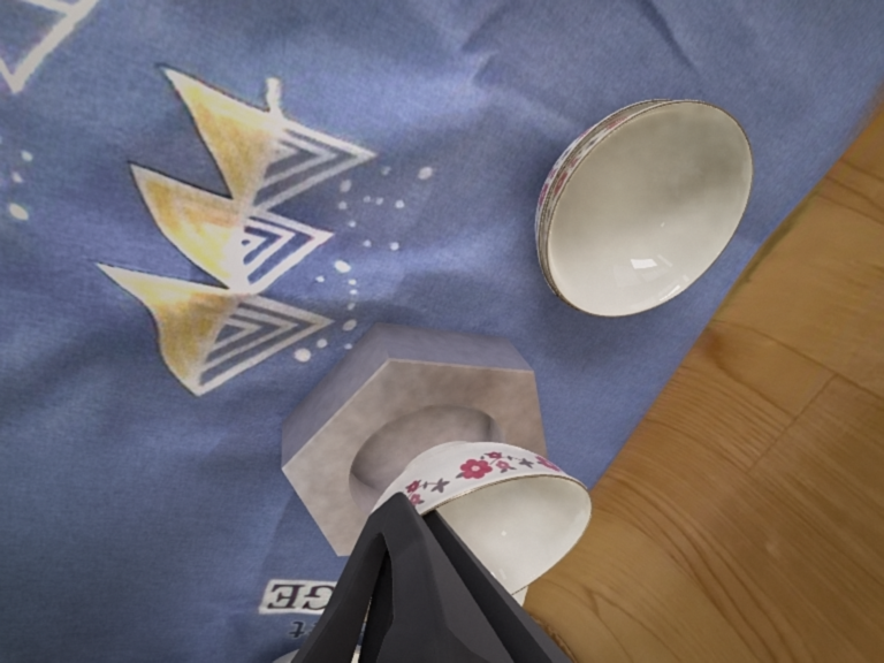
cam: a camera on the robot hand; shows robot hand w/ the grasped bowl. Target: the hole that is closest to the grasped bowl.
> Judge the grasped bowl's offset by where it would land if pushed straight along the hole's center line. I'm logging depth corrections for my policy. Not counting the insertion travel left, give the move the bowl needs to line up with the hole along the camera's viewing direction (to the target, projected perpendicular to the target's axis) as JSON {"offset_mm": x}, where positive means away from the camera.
{"offset_mm": 32.5}
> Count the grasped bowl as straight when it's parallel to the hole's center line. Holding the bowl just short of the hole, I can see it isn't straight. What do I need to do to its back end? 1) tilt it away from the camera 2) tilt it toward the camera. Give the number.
2
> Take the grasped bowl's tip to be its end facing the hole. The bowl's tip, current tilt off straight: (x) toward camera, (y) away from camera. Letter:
x
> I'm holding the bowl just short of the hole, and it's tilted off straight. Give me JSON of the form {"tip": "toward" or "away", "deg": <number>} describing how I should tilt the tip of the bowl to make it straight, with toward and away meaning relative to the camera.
{"tip": "away", "deg": 8}
